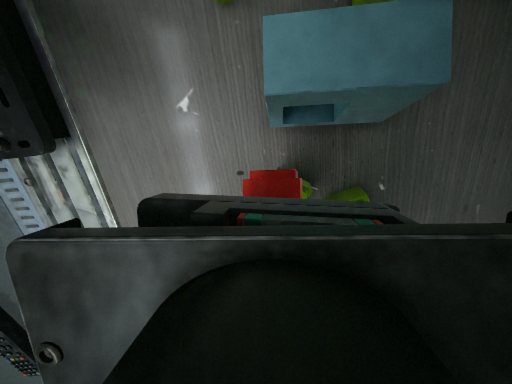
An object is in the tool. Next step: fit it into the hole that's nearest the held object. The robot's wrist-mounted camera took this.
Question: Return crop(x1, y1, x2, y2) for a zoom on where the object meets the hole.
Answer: crop(190, 10, 430, 250)
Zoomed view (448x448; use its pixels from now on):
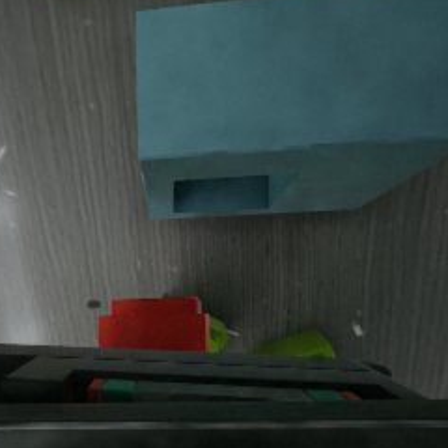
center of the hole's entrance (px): [227, 196]
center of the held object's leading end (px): [158, 299]
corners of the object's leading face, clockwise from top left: [108, 299], [196, 295], [201, 300], [128, 303]
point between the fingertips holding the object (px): [159, 394]
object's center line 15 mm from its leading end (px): [159, 345]
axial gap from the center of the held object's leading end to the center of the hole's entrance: 32.7 mm
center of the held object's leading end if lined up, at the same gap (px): [227, 298]
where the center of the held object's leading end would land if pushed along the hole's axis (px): [156, 199]
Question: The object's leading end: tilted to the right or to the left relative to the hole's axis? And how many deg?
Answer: left, 1 deg
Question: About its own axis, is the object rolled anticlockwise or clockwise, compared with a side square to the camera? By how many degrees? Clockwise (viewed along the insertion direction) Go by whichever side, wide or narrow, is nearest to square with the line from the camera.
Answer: anticlockwise, 9 deg
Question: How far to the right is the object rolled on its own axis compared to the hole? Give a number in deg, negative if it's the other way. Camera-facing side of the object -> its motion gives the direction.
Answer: -8
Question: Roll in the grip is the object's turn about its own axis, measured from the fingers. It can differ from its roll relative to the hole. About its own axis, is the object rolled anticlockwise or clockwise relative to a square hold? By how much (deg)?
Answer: anticlockwise, 9 deg
